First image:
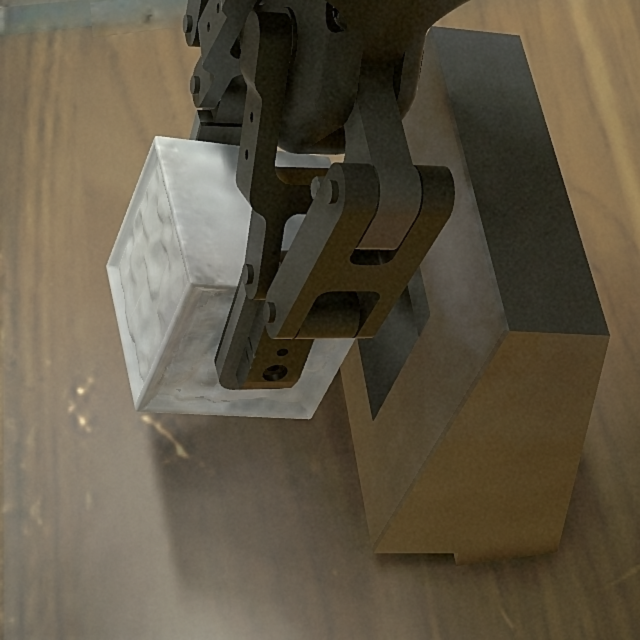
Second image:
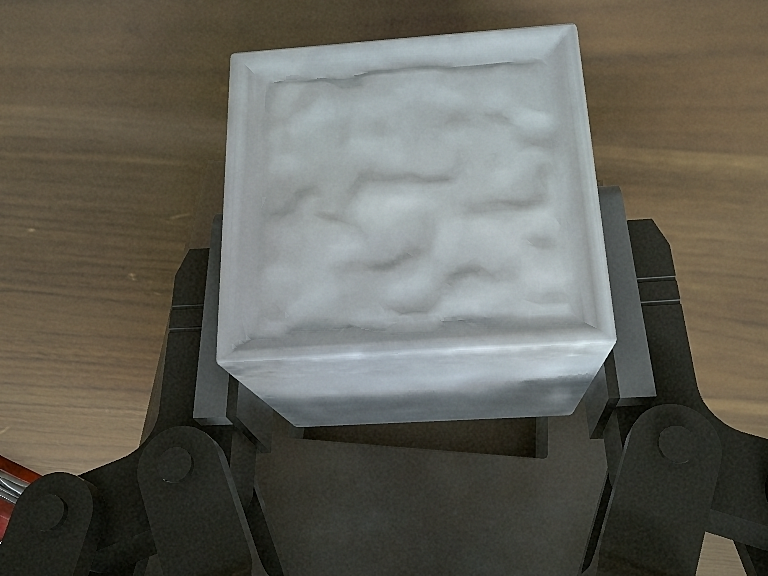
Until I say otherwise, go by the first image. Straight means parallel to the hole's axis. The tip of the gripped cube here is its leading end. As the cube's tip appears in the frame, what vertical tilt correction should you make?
Tip tilted up

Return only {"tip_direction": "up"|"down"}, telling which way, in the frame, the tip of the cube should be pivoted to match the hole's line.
{"tip_direction": "up"}

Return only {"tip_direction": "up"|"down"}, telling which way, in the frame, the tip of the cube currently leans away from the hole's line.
{"tip_direction": "down"}

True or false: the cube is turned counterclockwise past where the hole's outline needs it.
True

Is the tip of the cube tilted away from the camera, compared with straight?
Yes

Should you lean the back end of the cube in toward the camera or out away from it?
away
